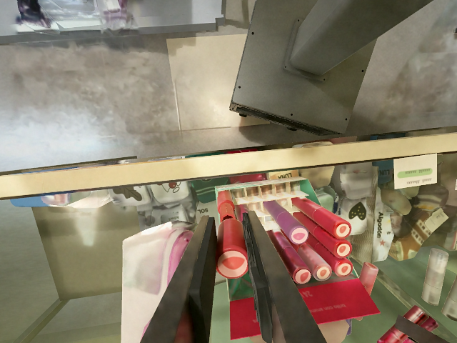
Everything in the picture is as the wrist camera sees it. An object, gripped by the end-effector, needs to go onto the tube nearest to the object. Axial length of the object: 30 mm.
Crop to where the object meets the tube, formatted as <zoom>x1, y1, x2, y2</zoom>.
<zoom>160, 180, 280, 300</zoom>
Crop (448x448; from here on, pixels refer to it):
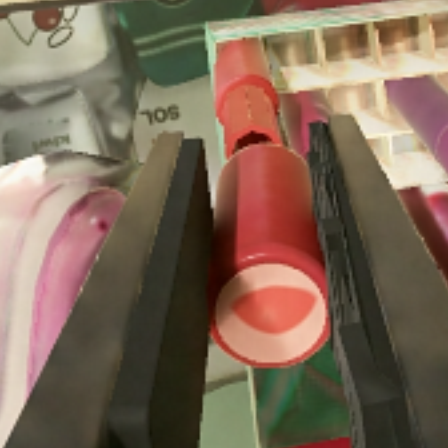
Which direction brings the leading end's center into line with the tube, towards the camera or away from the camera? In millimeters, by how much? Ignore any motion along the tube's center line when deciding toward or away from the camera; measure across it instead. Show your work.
Leading end at (265, 188), tube at (254, 152)
Gap along the axis ≈ 26.4 mm
Pushed straight on, it lands at (254, 126)
Its miss has a component of 25.7 px towards the camera
Scale that way ≈ 4.36 px/mm
Offset = 25.7 / 4.36 = 5.9 mm
Answer: 5.9 mm away
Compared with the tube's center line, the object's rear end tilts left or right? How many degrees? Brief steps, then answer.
Leading end at (265, 188)
30 mm back along its center line: (270, 313)
If it were straight, that would be at (287, 310)
The difference has a component of 17.3 px left
At about 8.03 px/mm, that's 17.3 / 8.03 = 2.2 mm
Its rear end leans asin(2.2 / 30) = 4° that way, so its leading end points right
Answer: 4° left
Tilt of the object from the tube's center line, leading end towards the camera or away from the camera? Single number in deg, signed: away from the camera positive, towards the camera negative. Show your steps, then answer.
Leading end at (265, 188)
30 mm back along its center line: (270, 313)
If it were straight, that would be at (287, 310)
The difference has a component of 0.3 px away from the camera
At about 7.19 px/mm, that's 0.3 / 7.19 = 0.0 mm
Its rear end leans asin(0.0 / 30) = 0° that way
Answer: 0
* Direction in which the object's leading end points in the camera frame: [0.00, -0.16, 0.99]
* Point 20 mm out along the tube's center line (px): (262, 200)
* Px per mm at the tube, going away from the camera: 4.3
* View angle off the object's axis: 29°
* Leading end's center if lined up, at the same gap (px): (265, 220)
